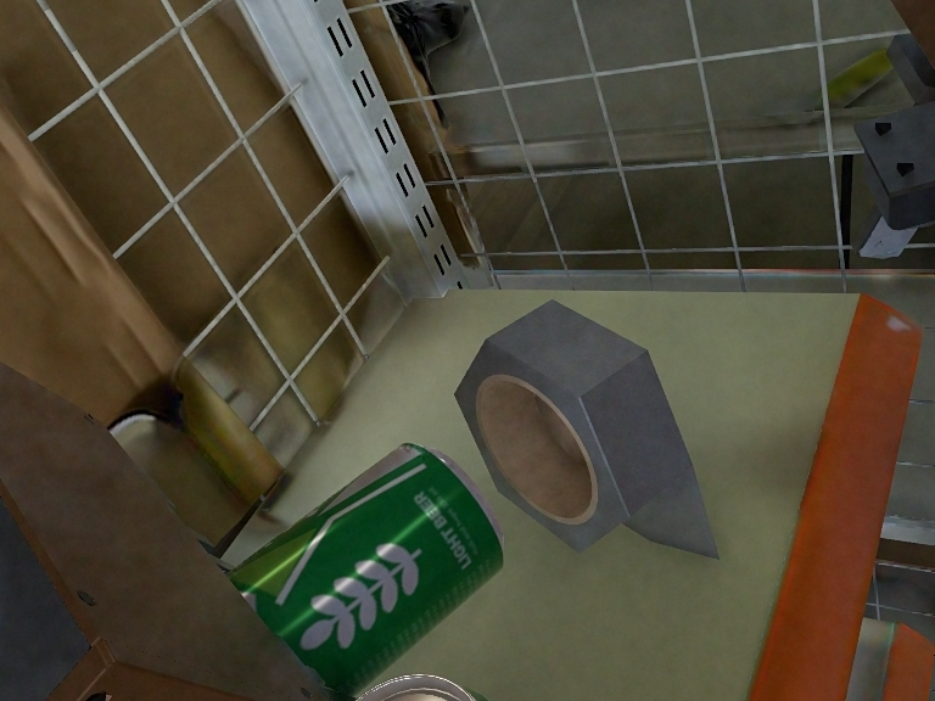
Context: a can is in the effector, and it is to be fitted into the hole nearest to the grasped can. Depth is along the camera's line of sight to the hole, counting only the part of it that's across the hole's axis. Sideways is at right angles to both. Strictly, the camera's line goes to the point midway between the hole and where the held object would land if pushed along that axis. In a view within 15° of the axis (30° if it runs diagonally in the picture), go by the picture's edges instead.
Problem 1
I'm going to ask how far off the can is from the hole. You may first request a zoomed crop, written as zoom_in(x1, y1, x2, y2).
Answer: zoom_in(230, 261, 670, 701)
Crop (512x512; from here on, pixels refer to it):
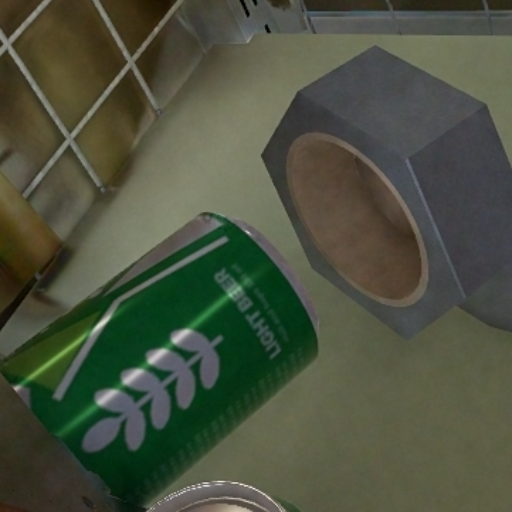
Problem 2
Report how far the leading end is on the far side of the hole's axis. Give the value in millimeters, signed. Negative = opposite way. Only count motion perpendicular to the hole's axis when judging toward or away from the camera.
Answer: 7
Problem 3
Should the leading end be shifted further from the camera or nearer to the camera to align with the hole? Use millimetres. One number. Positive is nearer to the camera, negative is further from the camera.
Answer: 7
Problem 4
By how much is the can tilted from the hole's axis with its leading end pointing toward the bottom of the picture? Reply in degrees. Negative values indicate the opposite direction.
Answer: -3
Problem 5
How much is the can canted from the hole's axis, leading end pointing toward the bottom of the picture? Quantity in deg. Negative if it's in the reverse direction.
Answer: -3
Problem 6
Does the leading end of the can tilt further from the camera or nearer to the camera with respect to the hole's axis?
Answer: nearer
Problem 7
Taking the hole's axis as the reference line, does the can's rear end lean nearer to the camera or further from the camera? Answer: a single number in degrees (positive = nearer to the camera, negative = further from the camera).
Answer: -5
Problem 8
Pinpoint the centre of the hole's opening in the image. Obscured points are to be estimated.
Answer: (353, 220)
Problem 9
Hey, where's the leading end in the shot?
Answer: (269, 276)
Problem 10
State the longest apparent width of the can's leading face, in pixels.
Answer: 153
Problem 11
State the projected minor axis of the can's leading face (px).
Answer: 47
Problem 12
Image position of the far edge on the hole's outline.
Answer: (319, 244)
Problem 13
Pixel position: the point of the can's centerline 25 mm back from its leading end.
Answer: (213, 321)
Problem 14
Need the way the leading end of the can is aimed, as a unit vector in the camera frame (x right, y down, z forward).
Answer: [0.74, -0.53, 0.41]
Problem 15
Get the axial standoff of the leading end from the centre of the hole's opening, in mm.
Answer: 35
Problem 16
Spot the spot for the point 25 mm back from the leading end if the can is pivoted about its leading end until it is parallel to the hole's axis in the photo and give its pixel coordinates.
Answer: (212, 316)
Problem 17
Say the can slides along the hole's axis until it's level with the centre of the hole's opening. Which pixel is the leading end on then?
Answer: (344, 223)
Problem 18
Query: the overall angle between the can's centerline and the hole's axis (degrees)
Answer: 6
